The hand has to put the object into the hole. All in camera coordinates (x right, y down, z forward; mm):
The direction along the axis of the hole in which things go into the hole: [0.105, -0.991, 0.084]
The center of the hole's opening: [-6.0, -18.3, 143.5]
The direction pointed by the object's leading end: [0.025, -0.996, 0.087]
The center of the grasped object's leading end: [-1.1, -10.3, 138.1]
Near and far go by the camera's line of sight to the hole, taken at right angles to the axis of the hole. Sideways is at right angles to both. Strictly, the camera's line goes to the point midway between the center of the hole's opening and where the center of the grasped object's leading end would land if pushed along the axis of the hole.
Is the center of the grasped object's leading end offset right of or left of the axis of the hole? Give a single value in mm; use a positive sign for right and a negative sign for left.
6
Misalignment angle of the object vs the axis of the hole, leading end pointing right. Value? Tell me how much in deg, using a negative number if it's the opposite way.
-5
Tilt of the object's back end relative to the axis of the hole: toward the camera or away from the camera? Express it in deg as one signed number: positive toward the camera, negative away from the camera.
0
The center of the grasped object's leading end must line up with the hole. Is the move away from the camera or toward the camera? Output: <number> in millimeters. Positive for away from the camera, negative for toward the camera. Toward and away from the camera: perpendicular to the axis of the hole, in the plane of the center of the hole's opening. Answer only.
5
